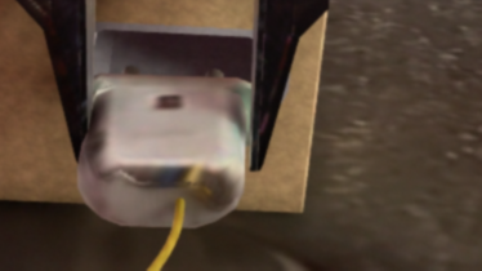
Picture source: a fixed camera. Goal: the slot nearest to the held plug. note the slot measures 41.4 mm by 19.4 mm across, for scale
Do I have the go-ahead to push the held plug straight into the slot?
No. Tilt the held plug's back end 9° further from the camera, pivoting on its leading end. Then guide it straight in.
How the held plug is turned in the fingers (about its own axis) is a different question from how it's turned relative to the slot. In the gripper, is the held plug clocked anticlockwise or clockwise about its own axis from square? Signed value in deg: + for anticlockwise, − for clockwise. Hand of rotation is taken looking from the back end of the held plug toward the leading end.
0
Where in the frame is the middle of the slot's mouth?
[175, 71]
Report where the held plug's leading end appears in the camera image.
[173, 72]
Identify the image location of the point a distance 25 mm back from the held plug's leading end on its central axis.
[166, 128]
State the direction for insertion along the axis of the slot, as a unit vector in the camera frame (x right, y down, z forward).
[-0.02, -0.55, 0.84]
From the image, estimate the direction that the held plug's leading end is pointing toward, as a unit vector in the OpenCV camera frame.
[-0.02, -0.41, 0.91]
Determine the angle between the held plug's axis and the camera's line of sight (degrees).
26
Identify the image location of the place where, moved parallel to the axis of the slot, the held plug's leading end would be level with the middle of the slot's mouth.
[173, 69]
